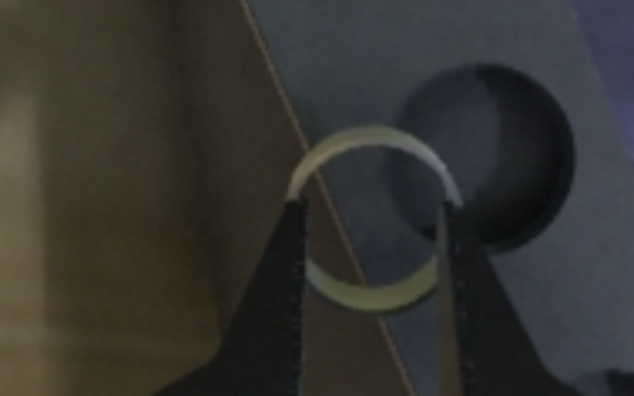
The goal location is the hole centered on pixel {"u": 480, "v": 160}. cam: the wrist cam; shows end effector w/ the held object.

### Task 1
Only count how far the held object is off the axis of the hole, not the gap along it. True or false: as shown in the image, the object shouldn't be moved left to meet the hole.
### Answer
True

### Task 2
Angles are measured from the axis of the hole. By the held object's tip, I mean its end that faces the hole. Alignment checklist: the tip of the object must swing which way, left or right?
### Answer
left

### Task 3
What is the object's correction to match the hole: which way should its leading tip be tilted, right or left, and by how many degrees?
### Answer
Left, 4.3 degrees

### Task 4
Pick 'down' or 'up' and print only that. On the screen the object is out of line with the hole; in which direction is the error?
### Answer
down

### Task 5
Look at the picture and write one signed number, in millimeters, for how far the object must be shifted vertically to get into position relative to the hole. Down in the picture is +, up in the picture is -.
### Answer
-4.6 mm

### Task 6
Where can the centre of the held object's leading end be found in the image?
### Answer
(370, 211)

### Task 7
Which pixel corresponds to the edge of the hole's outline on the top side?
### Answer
(481, 62)

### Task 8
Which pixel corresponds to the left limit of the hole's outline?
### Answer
(383, 162)

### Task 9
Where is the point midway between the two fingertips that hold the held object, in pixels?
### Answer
(373, 205)

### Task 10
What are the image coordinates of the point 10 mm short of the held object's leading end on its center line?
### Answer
(374, 226)

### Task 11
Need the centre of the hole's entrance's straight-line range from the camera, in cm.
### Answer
17.2 cm

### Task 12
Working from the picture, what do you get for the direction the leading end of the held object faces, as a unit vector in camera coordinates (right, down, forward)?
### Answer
[-0.04, -0.14, 0.99]

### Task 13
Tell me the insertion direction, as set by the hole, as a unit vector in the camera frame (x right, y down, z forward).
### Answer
[-0.11, -0.12, 0.99]

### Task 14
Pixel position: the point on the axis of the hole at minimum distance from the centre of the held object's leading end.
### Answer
(495, 169)

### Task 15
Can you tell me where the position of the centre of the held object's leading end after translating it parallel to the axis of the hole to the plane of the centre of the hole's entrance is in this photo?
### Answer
(362, 199)

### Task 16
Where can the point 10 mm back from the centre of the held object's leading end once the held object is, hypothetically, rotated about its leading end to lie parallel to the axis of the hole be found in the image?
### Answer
(381, 224)
